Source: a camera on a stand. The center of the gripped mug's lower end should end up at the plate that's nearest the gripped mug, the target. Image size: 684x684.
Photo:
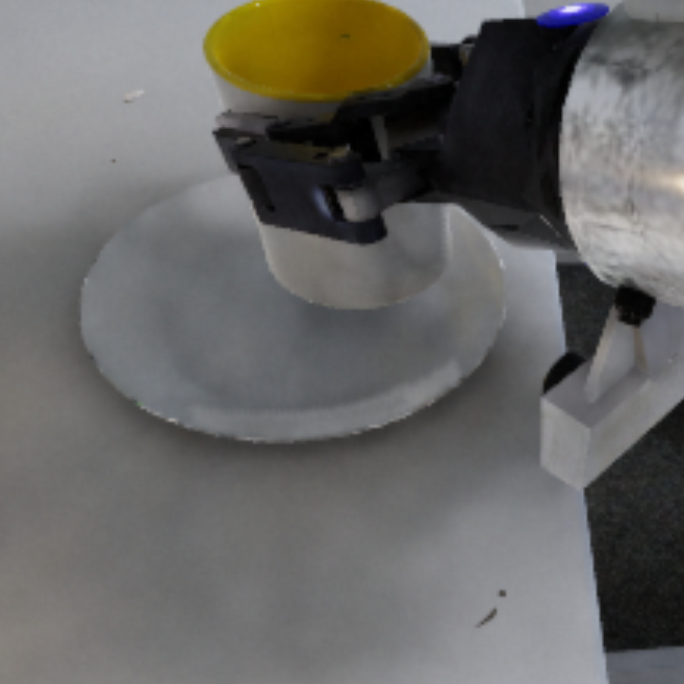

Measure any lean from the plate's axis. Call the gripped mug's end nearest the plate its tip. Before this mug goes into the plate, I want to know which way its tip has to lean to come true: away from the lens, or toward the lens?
Away from the lens
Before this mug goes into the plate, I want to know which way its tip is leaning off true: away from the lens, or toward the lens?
Toward the lens
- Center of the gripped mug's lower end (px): [362, 251]
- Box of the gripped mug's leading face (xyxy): [268, 199, 452, 310]
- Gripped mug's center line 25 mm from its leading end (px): [352, 204]
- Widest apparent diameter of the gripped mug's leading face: 184 px
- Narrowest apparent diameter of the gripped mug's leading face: 110 px
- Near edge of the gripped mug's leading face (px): [376, 309]
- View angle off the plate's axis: 50 degrees
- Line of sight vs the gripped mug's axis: 53 degrees
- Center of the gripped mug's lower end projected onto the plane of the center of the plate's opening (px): [367, 278]
